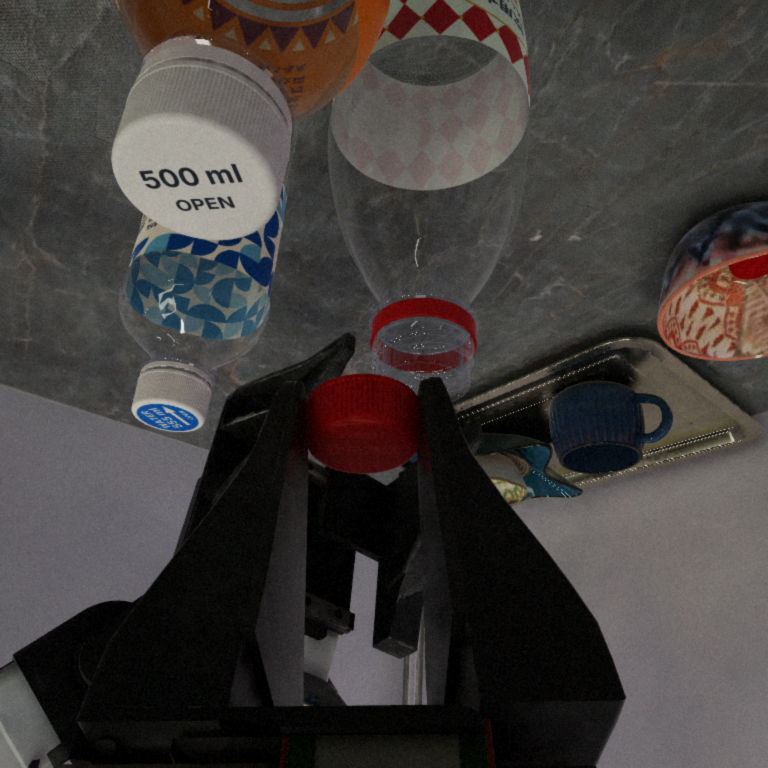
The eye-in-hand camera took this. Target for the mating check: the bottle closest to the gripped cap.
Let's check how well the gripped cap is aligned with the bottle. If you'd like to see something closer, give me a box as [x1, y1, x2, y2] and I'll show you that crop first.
[200, 300, 540, 640]
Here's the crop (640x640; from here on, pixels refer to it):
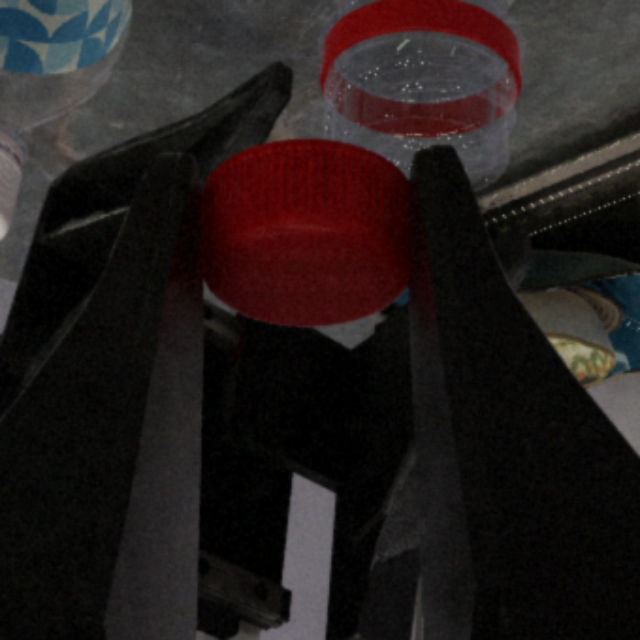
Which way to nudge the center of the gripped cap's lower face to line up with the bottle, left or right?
right
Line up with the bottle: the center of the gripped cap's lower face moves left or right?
right
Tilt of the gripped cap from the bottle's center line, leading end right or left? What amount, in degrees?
left, 3 degrees
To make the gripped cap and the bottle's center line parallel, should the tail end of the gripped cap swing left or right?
left
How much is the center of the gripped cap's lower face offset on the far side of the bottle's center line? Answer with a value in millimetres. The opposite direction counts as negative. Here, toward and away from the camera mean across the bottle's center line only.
2.9
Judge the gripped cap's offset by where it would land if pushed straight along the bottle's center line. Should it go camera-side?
Yes.
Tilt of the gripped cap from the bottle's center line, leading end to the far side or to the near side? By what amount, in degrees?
far side, 6 degrees
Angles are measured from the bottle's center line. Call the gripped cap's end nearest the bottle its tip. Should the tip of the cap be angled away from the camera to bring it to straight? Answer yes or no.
no
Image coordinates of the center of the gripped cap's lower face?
(308, 201)
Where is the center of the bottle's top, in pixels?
(418, 160)
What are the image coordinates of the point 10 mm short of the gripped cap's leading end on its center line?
(307, 264)
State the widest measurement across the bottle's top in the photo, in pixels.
177 px
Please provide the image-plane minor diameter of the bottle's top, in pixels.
87 px
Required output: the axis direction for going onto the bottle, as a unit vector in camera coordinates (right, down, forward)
[0.05, -0.87, 0.49]
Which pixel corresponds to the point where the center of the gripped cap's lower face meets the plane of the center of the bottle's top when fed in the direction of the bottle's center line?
(310, 165)
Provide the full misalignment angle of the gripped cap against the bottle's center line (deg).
7 degrees
